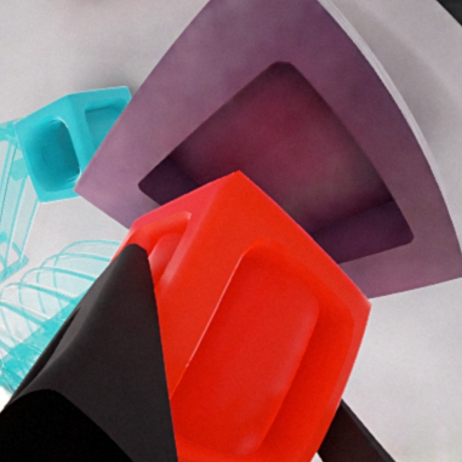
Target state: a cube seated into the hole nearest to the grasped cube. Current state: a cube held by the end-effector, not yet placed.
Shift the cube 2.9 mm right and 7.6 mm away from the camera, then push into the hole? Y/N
No. That move goes the wrong way. Swing the cube's tail end 8° right and 10° towards the camera, pivoting on its leading end. Move the cube 2.9 mm right and 7.6 mm towards the camera. Then push it straight in.
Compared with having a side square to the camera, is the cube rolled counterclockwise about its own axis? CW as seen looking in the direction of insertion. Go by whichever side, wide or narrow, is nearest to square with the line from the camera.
No
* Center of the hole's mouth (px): [273, 209]
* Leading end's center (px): [248, 255]
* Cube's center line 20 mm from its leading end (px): [210, 336]
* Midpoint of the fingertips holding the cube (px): [208, 319]
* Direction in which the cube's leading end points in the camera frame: [0.46, -0.83, 0.31]
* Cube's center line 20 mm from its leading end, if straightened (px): [222, 338]
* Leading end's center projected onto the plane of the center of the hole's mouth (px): [256, 226]
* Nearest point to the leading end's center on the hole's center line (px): [266, 239]
